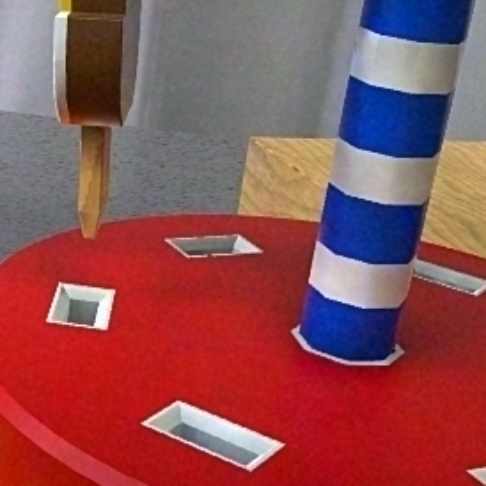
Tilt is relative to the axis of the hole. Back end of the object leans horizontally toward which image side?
Left
